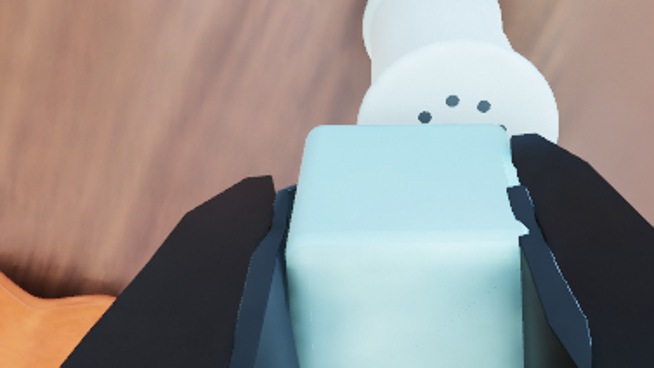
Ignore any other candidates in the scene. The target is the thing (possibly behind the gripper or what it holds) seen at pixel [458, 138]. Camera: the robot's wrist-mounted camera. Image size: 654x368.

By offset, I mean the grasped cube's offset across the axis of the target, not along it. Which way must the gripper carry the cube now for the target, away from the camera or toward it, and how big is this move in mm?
Toward the camera, 2.4 mm.
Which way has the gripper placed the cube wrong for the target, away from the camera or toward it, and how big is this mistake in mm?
Away from the camera, 2.4 mm.
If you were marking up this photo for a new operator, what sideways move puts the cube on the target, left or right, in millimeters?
Right, 8.5 mm
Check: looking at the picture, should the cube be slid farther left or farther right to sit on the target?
Farther right
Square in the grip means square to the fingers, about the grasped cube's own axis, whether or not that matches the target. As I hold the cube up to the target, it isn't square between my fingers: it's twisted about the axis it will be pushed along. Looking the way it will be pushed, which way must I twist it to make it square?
Counterclockwise
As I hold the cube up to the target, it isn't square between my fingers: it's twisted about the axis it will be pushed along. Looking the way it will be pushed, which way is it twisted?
Clockwise
